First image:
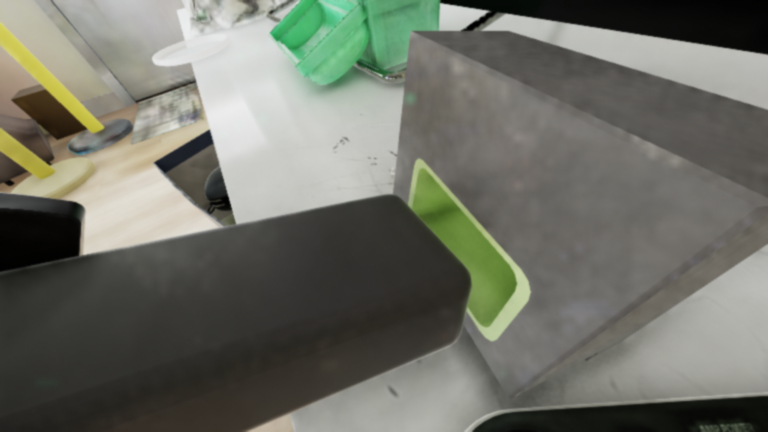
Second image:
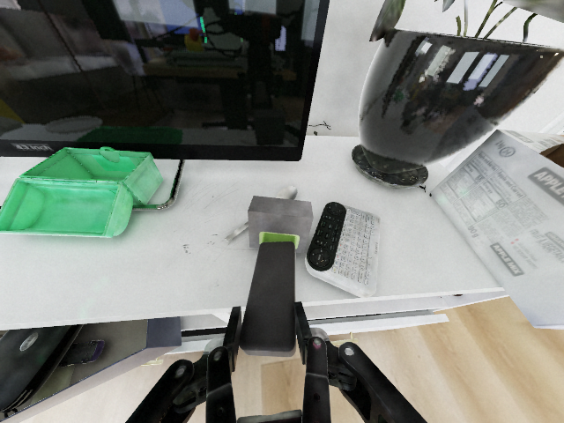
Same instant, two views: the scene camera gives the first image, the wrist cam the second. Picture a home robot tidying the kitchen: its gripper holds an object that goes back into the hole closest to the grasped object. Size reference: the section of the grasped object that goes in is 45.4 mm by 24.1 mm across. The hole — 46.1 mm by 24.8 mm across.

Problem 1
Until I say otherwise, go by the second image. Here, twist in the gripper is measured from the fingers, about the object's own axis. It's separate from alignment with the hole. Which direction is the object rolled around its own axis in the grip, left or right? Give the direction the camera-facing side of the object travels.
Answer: Left
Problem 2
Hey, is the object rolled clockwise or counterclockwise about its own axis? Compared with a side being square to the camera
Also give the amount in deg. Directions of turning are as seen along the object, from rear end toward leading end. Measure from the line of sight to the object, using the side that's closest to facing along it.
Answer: 11° counterclockwise
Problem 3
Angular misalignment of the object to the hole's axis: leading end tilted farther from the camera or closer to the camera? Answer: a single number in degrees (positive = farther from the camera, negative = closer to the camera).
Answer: 0
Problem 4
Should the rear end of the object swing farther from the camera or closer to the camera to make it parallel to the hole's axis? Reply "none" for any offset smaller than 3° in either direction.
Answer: none
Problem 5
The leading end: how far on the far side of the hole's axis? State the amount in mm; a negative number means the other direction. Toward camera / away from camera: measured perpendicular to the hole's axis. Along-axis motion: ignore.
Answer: 4.6
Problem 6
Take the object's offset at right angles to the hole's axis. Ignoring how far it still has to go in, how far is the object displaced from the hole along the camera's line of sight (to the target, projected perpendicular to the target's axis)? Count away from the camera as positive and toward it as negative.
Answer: +4.6 mm
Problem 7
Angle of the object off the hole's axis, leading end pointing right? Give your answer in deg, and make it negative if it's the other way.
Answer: 0
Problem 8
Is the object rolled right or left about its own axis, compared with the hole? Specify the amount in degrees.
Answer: 11° left
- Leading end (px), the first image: (428, 254)
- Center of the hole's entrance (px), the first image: (449, 240)
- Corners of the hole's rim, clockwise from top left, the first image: (419, 162), (522, 280), (485, 333), (410, 219)
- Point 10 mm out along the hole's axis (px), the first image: (419, 249)
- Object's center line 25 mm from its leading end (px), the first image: (347, 278)
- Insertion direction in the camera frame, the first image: [0.93, -0.21, 0.31]
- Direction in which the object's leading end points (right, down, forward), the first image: [0.93, -0.21, 0.30]
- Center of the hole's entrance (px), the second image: (279, 240)
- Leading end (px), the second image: (278, 246)
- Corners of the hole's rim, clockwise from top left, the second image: (261, 232), (297, 236), (295, 248), (261, 245)
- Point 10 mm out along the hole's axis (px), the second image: (278, 246)
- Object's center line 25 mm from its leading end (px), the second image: (276, 262)
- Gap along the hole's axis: 5.9 mm
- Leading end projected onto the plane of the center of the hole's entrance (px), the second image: (278, 243)
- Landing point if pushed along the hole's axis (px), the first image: (445, 250)
